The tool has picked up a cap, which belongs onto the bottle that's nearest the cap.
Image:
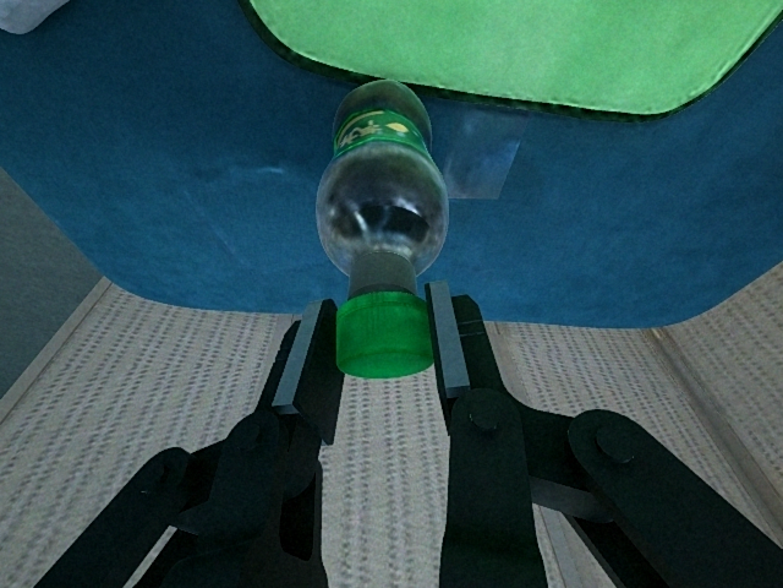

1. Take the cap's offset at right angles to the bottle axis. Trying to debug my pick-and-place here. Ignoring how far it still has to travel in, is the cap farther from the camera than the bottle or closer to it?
Closer
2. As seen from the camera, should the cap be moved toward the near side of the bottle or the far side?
far
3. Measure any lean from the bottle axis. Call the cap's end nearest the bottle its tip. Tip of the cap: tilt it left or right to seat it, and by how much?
Right by 3°
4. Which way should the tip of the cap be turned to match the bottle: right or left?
Right
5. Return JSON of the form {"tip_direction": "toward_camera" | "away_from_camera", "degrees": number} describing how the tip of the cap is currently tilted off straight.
{"tip_direction": "toward_camera", "degrees": 10}
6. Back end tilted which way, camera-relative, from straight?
Away from the camera.
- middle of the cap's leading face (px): (383, 314)
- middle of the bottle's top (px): (382, 307)
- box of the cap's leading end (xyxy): [336, 290, 430, 332]
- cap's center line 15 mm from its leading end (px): (386, 358)
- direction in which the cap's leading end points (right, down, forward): [-0.06, -0.87, 0.49]
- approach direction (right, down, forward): [-0.02, -0.76, 0.64]
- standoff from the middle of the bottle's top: 7 mm
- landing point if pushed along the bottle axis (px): (383, 297)
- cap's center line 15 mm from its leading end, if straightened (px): (383, 355)
